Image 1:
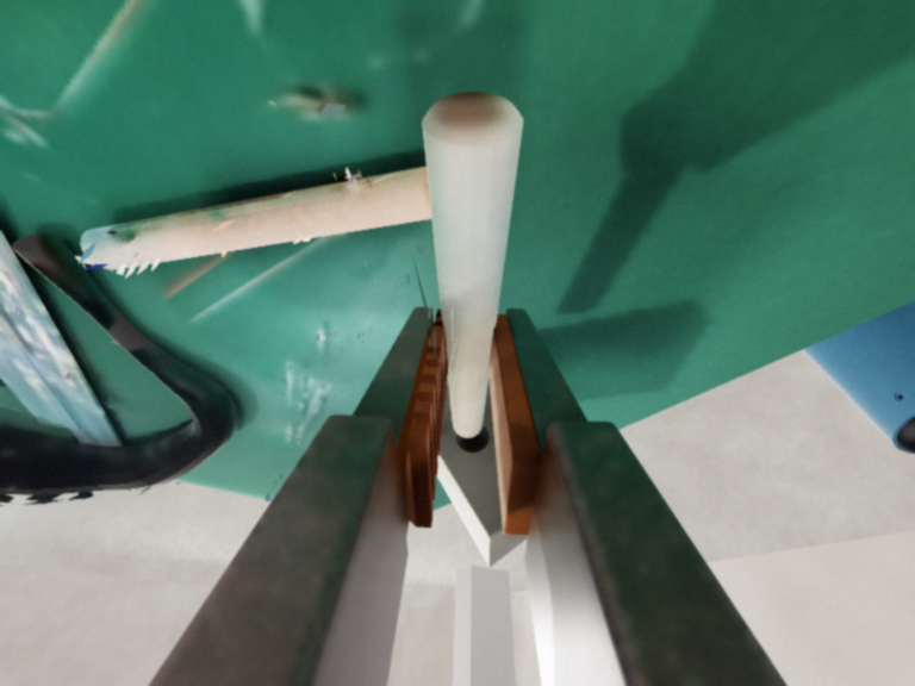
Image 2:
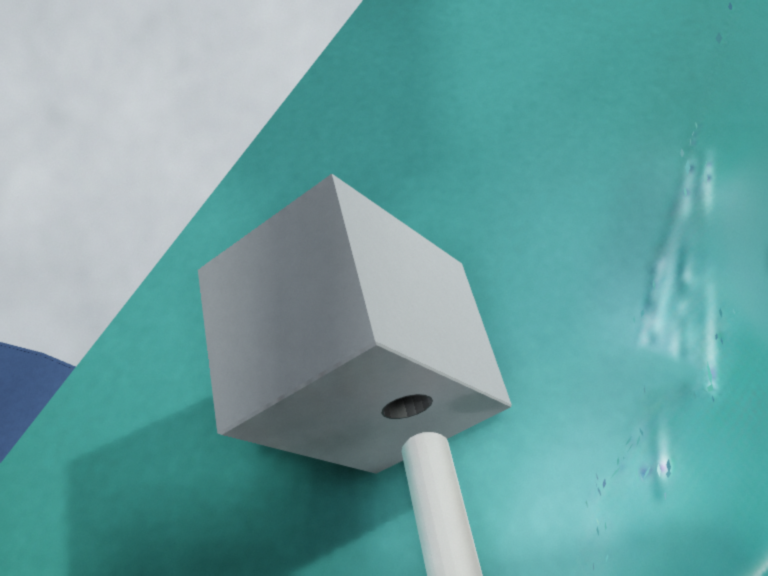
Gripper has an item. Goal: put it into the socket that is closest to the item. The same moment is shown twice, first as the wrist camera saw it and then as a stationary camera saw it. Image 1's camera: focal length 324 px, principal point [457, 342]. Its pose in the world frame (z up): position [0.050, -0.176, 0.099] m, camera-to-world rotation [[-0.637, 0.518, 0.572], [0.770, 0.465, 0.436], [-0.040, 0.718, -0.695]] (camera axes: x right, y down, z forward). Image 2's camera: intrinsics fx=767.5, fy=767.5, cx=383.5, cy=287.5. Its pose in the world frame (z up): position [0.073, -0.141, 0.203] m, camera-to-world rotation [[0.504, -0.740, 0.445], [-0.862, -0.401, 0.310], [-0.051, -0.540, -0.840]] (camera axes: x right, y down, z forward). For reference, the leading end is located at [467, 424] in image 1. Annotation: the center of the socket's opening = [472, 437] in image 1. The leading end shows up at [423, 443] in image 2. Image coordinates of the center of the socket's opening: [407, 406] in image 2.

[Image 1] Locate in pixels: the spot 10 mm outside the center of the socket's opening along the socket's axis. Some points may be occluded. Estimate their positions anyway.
[471, 423]
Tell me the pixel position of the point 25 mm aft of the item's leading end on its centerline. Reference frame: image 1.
[468, 395]
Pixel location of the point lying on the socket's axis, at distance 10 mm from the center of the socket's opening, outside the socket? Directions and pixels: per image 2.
[418, 447]
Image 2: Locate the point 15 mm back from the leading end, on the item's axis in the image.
[437, 503]
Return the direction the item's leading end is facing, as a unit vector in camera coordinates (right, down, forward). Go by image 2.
[-0.16, -0.70, 0.69]
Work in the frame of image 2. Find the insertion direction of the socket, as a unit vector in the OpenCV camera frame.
[-0.23, -0.81, 0.54]
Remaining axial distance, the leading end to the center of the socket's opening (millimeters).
9 mm
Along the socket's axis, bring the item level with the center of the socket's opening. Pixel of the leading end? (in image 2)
[413, 405]
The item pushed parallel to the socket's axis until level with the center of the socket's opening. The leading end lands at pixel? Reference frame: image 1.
[468, 436]
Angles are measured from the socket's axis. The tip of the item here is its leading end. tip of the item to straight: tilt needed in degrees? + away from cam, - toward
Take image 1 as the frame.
-11.6°
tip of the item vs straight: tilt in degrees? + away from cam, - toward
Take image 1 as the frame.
+11.6°
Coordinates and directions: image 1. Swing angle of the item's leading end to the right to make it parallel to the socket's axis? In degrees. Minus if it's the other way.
2.1
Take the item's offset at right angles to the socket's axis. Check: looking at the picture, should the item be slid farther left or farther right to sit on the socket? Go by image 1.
Farther right
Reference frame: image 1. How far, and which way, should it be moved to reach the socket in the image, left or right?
2 mm right
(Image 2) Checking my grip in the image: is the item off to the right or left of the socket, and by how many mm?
Right, 2 mm
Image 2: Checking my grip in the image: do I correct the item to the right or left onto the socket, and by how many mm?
Left, 2 mm
